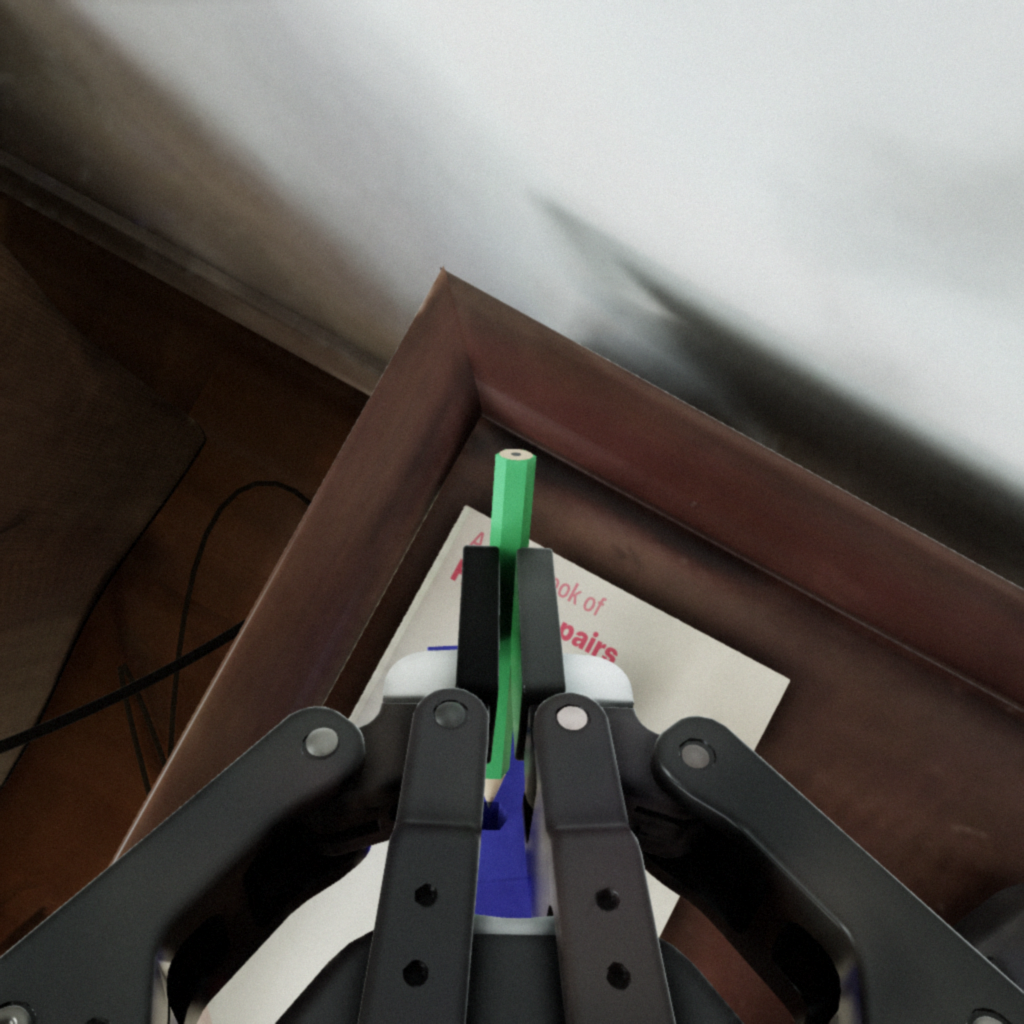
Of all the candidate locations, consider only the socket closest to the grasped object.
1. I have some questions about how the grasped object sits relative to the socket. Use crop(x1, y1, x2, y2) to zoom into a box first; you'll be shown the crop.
crop(430, 690, 570, 830)
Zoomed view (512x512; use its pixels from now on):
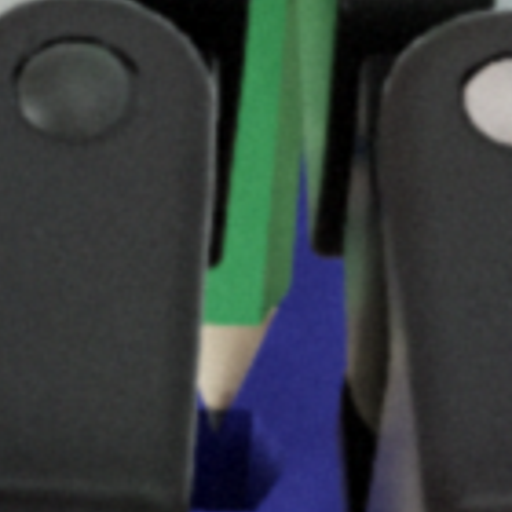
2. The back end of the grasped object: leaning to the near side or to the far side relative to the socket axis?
far side
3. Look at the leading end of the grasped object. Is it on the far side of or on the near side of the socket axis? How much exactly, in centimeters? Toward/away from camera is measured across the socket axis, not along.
far side, 0.02 cm
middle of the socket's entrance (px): (219, 459)
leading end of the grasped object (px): (215, 430)
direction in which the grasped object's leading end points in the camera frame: [-0.07, 0.92, 0.38]
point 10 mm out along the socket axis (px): (226, 352)
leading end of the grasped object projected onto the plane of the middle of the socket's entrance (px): (213, 457)
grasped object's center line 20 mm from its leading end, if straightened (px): (230, 207)
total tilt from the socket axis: 9°
